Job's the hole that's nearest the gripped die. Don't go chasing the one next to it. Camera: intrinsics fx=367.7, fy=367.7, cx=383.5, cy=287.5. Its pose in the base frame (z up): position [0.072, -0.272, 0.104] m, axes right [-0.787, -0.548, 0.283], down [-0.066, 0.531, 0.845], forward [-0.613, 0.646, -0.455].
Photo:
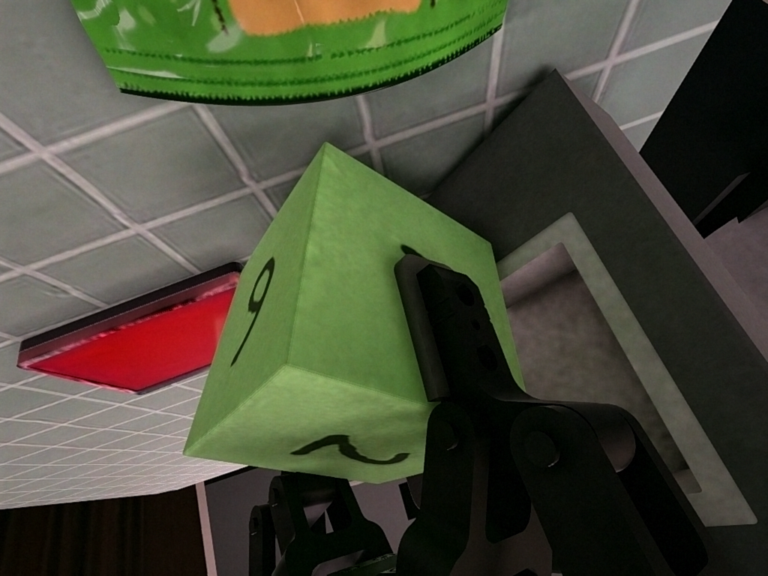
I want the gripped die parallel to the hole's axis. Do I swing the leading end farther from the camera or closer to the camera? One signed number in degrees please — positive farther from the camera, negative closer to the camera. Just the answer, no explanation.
2
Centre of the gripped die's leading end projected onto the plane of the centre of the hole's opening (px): [462, 362]
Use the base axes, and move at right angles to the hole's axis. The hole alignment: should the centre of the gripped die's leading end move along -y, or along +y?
-y
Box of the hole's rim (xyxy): [419, 240, 704, 515]
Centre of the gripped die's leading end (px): [436, 364]
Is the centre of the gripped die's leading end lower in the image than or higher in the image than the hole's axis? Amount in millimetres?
11.7 mm higher
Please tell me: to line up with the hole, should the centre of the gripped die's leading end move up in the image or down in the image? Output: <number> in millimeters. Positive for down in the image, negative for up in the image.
11.7
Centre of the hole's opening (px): [516, 388]
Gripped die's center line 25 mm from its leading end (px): [383, 345]
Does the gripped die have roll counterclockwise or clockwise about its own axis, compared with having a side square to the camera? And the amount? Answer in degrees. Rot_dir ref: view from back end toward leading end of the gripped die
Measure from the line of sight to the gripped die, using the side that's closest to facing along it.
35° counterclockwise
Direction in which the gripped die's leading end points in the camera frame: [0.81, 0.37, 0.46]
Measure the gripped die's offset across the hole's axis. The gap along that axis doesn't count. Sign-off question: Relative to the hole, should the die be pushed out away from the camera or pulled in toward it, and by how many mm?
In toward the camera, 22.4 mm
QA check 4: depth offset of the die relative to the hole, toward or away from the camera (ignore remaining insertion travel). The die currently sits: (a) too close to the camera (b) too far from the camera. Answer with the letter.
b
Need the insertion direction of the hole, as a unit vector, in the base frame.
[-1.00, 0.00, 0.00]
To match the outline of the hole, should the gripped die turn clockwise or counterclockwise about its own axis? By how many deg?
1° clockwise
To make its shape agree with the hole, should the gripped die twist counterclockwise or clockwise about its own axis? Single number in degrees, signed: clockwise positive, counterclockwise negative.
1
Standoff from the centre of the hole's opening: 14.7 mm
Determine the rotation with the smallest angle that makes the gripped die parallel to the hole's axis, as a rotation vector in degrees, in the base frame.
[0, -19, 3]
